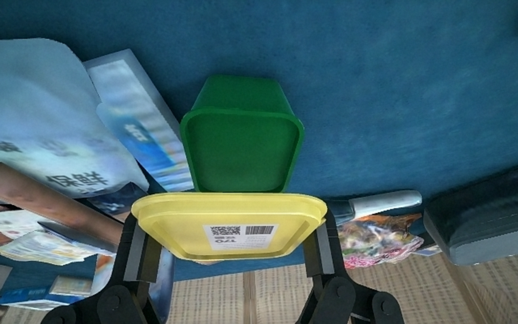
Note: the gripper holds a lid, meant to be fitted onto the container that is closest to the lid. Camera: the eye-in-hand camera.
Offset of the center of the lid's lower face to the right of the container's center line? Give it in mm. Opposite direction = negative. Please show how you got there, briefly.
Leading end at (235, 231), container at (242, 165)
Gap along the axis ≈ 51.6 mm
Pushed straight on, it lands at (237, 155)
Its miss has a component of 5.6 px to the left
Scale that way ≈ 1.5 px/mm
Offset = 5.6 / 1.5 = 3.7 mm
Final answer: -3.7
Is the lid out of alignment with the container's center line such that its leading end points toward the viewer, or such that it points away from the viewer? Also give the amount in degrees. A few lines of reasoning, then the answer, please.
If it were straight, the lid would be seen about 67° from end-on
It's seen about 75° from end-on
Its rear end leans 75 - 67 = 8° away from the viewer, so its leading end points toward the viewer
Final answer: 8 degrees toward
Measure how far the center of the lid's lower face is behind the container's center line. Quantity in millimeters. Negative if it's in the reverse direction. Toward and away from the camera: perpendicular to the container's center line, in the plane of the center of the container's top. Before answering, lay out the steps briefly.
Leading end at (235, 231), container at (242, 165)
Gap along the axis ≈ 51.6 mm
Pushed straight on, it lands at (237, 155)
Its miss has a component of 9.3 px toward the viewer
Scale that way ≈ 0.95 px/mm
Offset = 9.3 / 0.95 = 9.8 mm
Final answer: -9.8
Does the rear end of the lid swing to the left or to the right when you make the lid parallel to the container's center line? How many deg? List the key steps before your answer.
Leading end at (235, 231)
10 mm back along its center line: (234, 252)
If it were straight, that would be at (234, 251)
The difference has a component of 0.2 px to the right
At about 2.05 px/mm, that's 0.2 / 2.05 = 0.1 mm
Its rear end leans asin(0.1 / 10) = 1° that way, so its leading end points to the left
Final answer: 1 degree left
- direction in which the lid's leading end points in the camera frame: [-0.04, -0.85, 0.52]
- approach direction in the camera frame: [-0.04, -0.77, 0.63]
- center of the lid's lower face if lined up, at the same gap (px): (242, 238)
